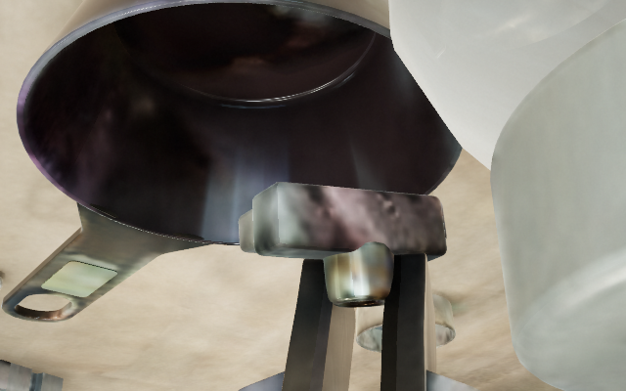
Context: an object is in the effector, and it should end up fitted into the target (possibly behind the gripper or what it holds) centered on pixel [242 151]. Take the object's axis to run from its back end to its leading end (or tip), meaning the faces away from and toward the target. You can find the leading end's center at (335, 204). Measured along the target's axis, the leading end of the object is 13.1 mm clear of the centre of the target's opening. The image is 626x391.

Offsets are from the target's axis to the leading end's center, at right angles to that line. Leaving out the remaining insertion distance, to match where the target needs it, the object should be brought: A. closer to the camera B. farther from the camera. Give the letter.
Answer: B

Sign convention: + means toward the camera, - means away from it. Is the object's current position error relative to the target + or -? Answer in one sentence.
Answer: The error is +.

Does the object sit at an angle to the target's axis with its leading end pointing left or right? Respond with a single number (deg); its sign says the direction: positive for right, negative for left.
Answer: -4

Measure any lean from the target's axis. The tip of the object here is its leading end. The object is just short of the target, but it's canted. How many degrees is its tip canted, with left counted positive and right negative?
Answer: +4°

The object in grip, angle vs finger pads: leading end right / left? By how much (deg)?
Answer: Left, 5°

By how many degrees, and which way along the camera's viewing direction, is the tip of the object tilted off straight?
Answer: 14° toward the camera

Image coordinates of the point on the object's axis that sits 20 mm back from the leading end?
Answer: (344, 306)

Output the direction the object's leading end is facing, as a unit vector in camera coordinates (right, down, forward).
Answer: [-0.08, -0.96, 0.27]

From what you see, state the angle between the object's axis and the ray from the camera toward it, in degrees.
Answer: 75°

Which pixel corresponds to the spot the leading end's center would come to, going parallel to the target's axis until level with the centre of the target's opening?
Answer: (333, 148)

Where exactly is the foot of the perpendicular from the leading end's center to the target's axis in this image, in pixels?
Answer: (240, 207)

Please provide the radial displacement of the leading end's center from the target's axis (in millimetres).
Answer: 18.7 mm
